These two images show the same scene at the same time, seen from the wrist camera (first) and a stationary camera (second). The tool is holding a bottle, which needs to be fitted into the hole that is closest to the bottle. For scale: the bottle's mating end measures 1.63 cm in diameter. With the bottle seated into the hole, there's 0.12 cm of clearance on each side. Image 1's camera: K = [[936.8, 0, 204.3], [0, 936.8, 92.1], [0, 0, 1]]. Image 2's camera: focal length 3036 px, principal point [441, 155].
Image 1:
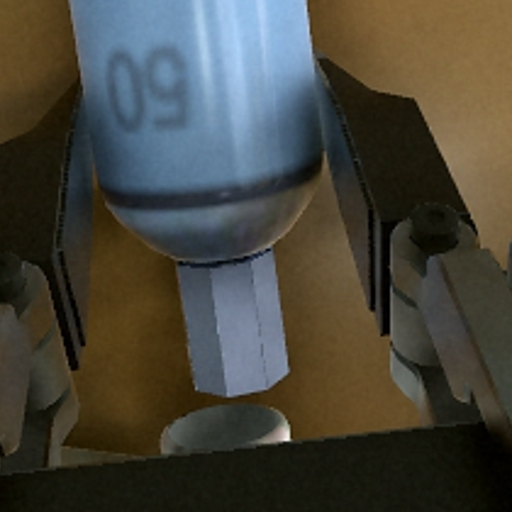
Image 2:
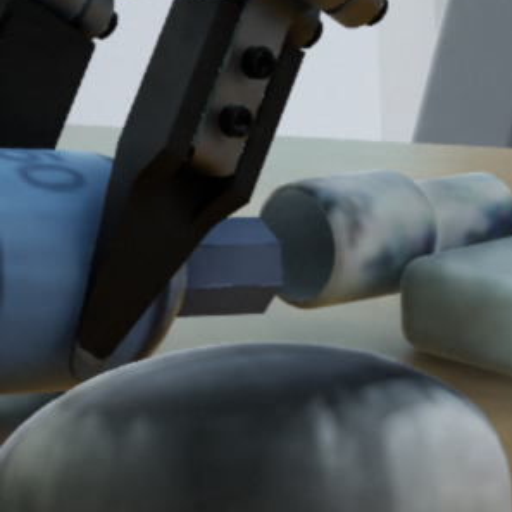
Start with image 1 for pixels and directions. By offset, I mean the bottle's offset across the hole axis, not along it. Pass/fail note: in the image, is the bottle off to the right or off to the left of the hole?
Off to the right
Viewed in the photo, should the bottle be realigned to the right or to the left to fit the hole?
Left
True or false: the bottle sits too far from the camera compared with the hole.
True
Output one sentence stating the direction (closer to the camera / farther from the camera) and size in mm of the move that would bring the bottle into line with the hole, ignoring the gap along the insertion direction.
Move it 2.8 mm closer to the camera.
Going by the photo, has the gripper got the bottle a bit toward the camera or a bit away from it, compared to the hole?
A bit away from the camera, 2.8 mm.
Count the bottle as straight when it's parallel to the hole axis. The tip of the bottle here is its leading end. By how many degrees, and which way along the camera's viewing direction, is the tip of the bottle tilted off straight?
6° away from the camera
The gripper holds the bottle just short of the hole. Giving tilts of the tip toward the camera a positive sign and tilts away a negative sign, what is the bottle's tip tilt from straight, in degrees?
-6°
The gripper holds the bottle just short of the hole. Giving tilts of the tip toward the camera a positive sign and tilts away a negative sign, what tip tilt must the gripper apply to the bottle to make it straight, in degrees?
+6°
